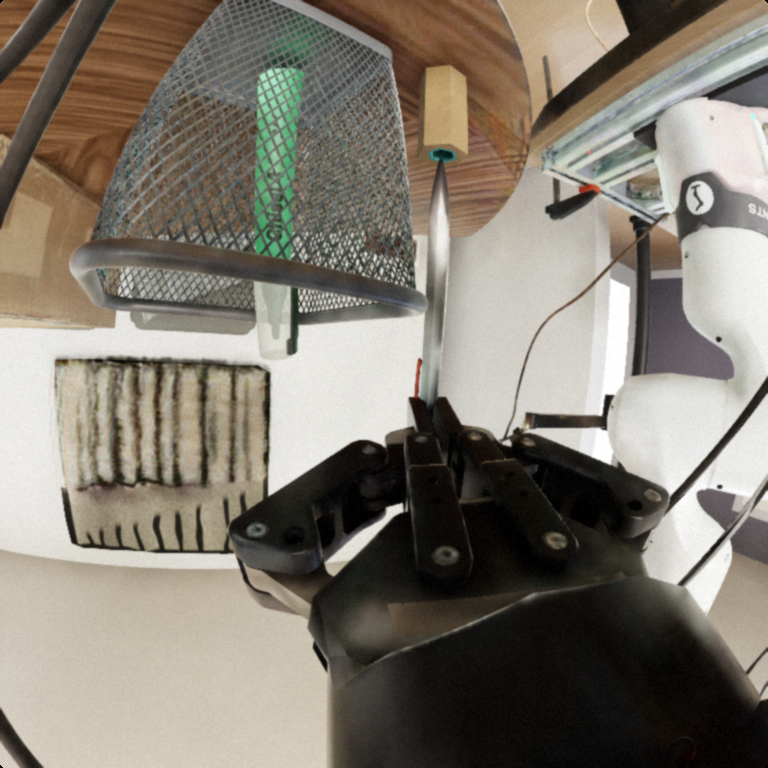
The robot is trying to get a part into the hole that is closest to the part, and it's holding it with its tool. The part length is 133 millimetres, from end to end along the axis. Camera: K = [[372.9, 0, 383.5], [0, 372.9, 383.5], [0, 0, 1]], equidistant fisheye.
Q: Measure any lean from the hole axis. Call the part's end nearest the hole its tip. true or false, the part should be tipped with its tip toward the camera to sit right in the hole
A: false
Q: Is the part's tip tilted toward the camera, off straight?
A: Yes.
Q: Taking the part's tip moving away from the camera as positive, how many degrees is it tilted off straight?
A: -19°
